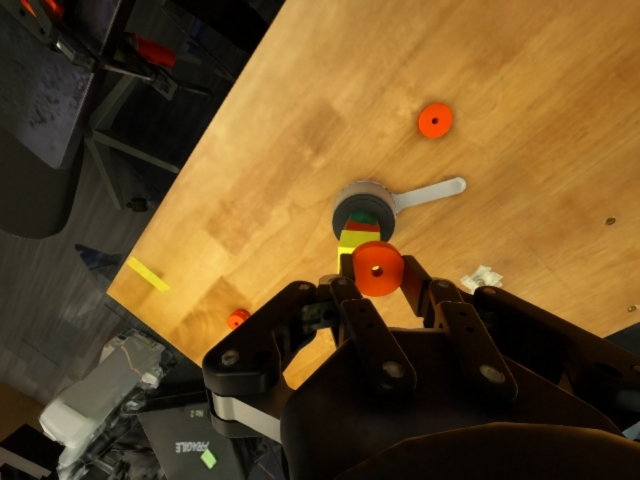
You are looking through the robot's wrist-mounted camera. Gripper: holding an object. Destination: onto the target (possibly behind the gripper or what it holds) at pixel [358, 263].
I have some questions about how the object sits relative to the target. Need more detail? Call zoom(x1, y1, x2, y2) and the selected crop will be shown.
zoom(310, 180, 440, 310)
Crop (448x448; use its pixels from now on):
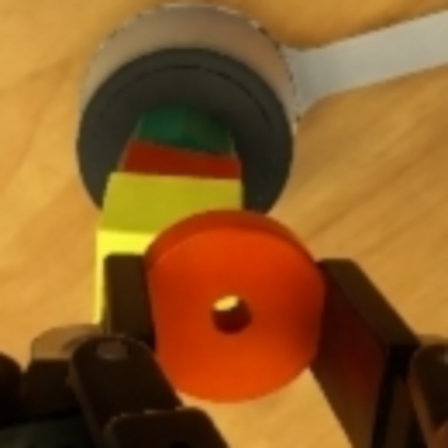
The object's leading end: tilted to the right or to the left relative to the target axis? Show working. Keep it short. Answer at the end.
Leading end at x=222, y=294
10 mm back along its center line: x=231, y=318
If it were straight, that would be at x=223, y=319
The difference has a component of 8.1 px to the right
At about 5.61 px/mm, that's 8.1 / 5.61 = 1.4 mm
Its back end leans asin(1.4 / 10) = 8° that way, so its leading end points to the left
So: left
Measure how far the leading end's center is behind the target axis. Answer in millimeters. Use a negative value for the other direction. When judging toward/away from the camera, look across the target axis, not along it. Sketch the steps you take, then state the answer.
Leading end at x=222, y=294, target at x=165, y=288
Gap along the axis ≈ 36.7 mm
Pushed straight on, it lands at x=221, y=222
Its miss has a component of 69.7 px toward the viewer
Scale that way ≈ 3.86 px/mm
Offset = 69.7 / 3.86 = 18.1 mm
So: -18.1
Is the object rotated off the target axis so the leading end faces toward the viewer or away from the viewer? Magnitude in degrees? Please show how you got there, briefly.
Leading end at x=222, y=294
10 mm back along its center line: x=231, y=318
If it were straight, that would be at x=223, y=319
The difference has a component of 1.2 px toward the viewer
At about 4.85 px/mm, that's 1.2 / 4.85 = 0.2 mm
Its back end leans asin(0.2 / 10) = 1° that way, so its leading end points away from the viewer
So: away, 1 degree
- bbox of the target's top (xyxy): [93, 230, 243, 345]
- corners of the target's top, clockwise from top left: x=96, y=230, x=243, y=240, x=233, y=345, x=93, y=332
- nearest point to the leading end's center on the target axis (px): x=156, y=369
